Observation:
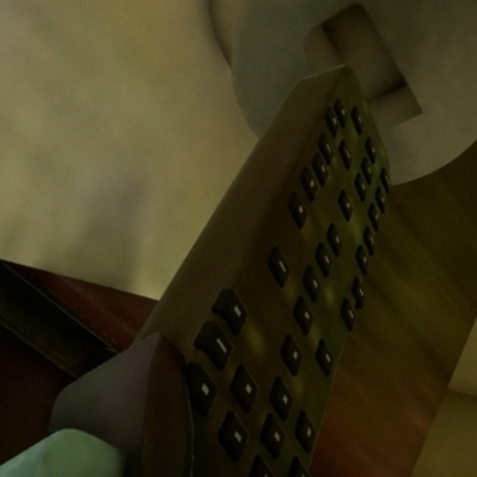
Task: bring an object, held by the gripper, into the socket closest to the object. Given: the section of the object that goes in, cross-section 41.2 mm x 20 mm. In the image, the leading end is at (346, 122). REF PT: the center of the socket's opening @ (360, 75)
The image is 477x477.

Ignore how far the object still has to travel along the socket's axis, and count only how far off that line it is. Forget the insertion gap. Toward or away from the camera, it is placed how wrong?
Too far away from the camera

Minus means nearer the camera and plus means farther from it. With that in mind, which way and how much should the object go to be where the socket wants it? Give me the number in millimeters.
-5.5 mm

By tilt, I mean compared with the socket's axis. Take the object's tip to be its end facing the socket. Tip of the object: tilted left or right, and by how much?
Right by 5.0°

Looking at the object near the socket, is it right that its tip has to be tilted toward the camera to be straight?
No

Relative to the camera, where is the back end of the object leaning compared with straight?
Away from the camera

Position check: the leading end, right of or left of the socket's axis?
left

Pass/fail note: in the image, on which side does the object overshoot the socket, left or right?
Left

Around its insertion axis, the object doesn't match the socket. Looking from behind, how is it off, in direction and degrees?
Clockwise by 9.4°

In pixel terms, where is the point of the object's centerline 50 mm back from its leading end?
(305, 219)

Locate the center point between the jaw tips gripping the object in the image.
(205, 448)

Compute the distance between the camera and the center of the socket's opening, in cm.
20.3 cm

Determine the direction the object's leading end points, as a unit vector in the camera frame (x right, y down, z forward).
[0.37, -0.63, 0.68]

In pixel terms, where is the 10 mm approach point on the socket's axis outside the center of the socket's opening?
(357, 88)

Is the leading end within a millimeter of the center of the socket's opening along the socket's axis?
no

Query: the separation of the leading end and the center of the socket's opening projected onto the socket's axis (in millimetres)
23.3 mm

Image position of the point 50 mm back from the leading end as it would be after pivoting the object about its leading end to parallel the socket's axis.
(323, 217)

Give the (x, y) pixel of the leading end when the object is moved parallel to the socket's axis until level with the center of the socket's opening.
(354, 90)
